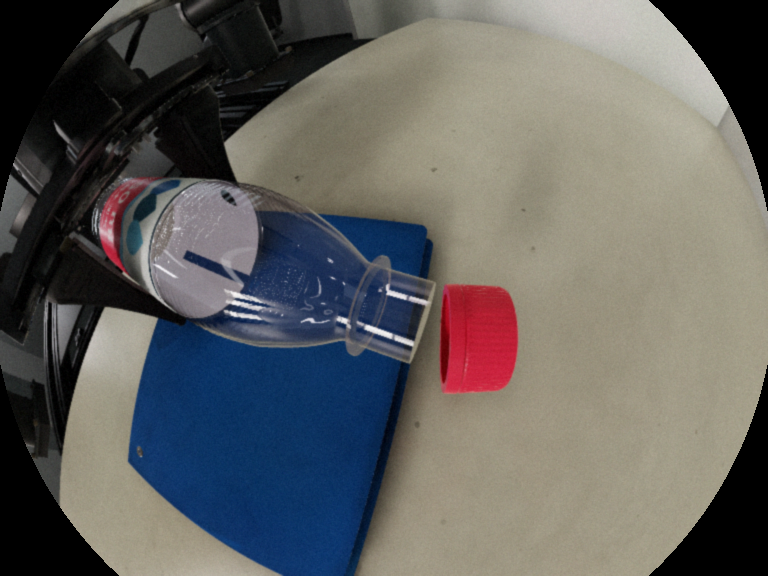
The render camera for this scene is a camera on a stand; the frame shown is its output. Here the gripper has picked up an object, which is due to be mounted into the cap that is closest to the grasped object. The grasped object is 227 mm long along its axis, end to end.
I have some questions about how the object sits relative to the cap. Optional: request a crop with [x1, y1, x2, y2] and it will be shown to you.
[150, 130, 520, 500]
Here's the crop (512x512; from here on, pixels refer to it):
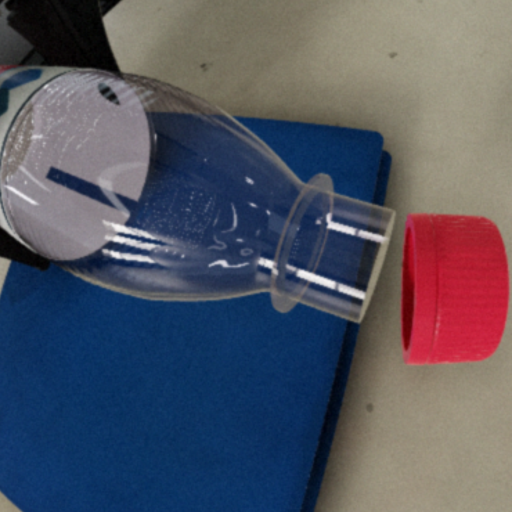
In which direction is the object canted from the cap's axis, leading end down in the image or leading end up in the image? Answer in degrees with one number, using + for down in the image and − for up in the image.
16.6
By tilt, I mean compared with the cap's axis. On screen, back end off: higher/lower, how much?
Higher, 16.6°
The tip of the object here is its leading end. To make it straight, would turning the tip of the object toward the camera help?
No
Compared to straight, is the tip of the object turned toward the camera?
Yes
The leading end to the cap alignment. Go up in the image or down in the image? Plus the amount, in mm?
down, 4.4 mm
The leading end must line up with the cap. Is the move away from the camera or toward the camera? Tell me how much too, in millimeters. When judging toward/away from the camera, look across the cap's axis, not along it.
Hard to tell from this view: somewhere between 6.0 mm toward and 7.0 mm away. A closer look or another angle would help.
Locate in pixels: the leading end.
(378, 267)
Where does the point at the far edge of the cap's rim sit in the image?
(402, 287)
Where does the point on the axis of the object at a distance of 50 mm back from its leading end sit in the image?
(187, 203)
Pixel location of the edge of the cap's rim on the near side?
(414, 290)
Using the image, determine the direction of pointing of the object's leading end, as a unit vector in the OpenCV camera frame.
[0.93, 0.28, -0.24]
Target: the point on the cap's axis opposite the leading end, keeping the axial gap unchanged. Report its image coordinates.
(377, 288)
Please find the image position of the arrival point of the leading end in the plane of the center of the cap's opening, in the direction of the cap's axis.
(407, 267)
